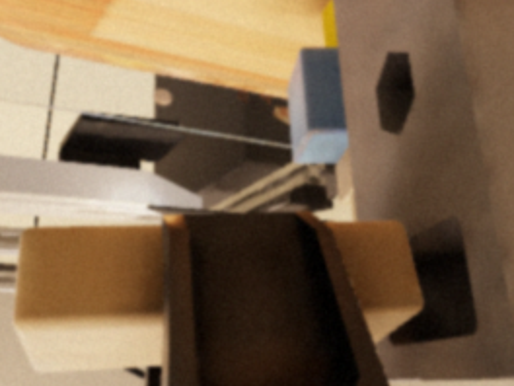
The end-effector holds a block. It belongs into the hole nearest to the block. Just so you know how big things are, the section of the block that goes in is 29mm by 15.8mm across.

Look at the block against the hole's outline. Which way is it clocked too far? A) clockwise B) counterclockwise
B
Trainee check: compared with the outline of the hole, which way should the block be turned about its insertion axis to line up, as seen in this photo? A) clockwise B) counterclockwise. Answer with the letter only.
A
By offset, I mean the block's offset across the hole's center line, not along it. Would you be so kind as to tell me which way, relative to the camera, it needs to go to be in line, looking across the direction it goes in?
Toward the camera
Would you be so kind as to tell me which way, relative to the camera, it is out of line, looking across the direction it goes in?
Away from the camera
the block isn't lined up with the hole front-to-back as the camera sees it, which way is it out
back, away from the camera
